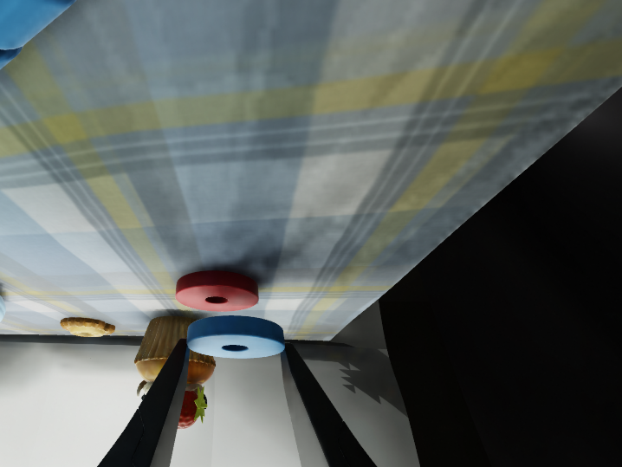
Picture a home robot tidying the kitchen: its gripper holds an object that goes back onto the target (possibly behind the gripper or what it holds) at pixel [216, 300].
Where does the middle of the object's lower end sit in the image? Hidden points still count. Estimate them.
(234, 330)

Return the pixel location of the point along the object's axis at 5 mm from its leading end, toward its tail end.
(234, 341)

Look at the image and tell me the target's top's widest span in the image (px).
84

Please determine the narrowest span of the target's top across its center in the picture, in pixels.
26

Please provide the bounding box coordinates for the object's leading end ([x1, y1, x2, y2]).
[188, 315, 283, 342]

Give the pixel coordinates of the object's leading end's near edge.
(236, 314)

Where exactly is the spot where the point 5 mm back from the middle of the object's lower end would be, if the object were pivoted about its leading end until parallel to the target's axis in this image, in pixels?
(234, 341)

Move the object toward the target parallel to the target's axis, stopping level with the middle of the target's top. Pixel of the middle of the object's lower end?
(234, 295)

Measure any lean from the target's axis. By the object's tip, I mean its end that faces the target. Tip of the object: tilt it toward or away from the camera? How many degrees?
Toward, 4°

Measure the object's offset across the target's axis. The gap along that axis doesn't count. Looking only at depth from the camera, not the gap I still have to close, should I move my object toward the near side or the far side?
Toward the far side.

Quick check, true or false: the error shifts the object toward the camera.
True
